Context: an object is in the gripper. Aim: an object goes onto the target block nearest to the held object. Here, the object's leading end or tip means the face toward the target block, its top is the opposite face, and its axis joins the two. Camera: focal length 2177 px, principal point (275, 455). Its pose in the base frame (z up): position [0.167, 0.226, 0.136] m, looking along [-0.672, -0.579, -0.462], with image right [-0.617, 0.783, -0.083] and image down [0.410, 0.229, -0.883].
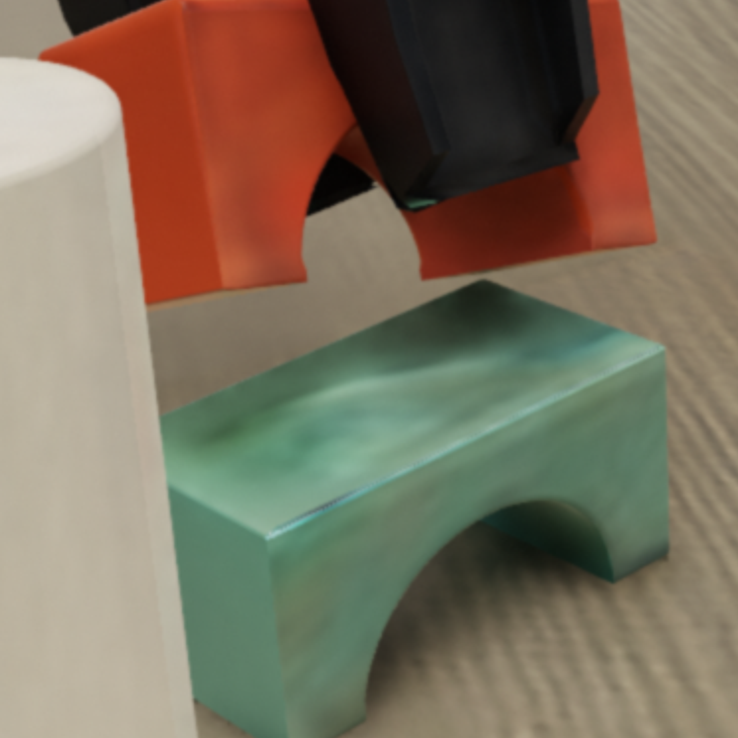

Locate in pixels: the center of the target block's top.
(388, 390)
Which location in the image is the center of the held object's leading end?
(369, 281)
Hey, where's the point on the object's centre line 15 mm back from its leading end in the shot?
(351, 146)
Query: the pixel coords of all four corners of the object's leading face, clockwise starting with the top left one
(68, 320), (223, 291), (660, 243), (483, 273)
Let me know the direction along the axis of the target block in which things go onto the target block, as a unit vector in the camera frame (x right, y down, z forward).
[0.08, 0.88, 0.46]
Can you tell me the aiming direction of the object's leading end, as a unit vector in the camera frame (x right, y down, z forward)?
[0.13, 0.99, 0.04]
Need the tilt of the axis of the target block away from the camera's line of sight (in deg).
64 deg
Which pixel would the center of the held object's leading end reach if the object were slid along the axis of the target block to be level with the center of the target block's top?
(376, 379)
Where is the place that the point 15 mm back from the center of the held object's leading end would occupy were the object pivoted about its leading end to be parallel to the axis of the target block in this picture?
(361, 153)
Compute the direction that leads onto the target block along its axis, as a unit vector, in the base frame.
[0.00, 0.00, -1.00]
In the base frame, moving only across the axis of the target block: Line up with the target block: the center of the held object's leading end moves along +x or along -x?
+x
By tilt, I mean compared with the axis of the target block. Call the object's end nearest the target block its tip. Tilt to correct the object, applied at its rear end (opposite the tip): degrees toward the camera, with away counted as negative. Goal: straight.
25°
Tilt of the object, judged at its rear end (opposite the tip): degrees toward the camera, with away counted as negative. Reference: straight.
-25°
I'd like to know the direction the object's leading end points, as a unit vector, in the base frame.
[0.30, 0.31, -0.90]
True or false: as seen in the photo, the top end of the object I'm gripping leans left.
True
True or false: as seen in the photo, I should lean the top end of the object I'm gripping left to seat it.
False
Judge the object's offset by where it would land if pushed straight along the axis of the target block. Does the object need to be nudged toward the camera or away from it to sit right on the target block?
Toward it
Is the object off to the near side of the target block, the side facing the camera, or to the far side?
far
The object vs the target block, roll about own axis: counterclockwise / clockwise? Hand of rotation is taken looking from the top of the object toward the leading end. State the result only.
Clockwise
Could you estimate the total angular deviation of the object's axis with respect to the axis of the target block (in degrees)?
25 deg
